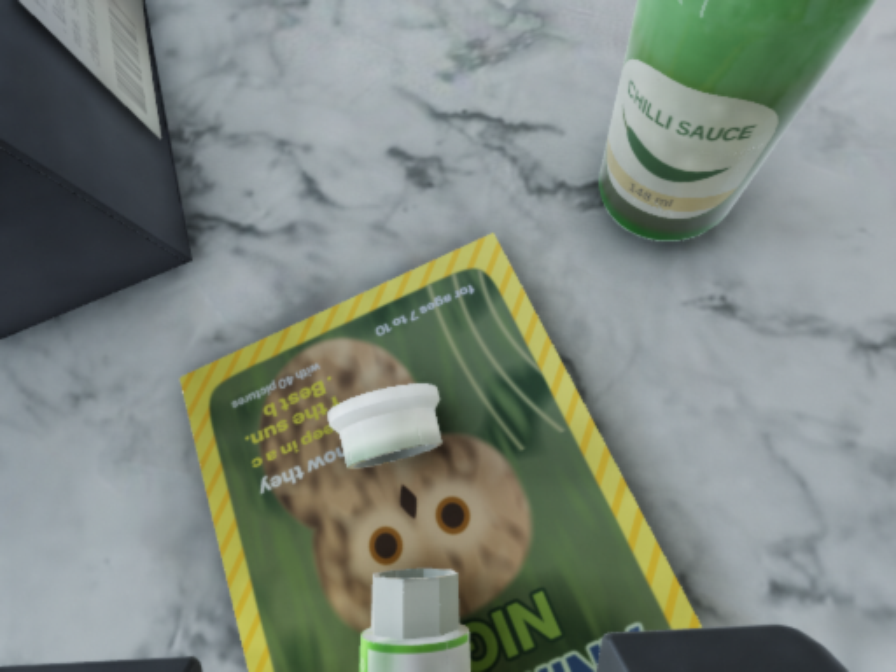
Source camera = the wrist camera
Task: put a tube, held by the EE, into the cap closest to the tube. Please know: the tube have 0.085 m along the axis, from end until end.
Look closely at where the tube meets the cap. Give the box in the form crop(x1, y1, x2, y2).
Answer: crop(200, 302, 570, 672)
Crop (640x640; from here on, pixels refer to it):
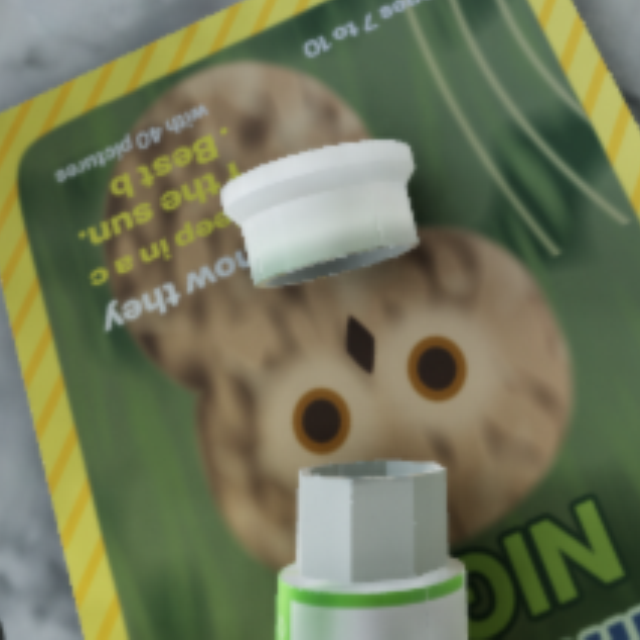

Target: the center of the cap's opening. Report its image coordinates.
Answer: (338, 265)

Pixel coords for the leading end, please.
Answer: (371, 468)

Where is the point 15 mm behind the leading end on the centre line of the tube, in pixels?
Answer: (371, 576)

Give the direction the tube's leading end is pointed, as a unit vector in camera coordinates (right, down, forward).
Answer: [-0.03, -0.94, 0.33]

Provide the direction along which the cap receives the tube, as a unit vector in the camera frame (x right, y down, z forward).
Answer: [-0.25, -0.92, 0.30]

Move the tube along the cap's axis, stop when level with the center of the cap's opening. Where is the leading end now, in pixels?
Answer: (327, 267)

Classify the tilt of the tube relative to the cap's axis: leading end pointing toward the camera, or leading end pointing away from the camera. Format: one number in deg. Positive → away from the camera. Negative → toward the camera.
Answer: 0

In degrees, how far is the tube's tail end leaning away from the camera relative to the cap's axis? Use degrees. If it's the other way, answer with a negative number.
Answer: 0

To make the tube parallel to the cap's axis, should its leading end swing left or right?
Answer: Left

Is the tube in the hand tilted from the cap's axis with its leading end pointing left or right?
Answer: Right

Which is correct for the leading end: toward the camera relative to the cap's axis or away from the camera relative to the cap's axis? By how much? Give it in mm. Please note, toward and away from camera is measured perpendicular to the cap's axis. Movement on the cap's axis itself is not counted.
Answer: Unclear from this view: somewhere between 19.0 mm toward and 3.0 mm away. I'd look again from closer, or from another side.
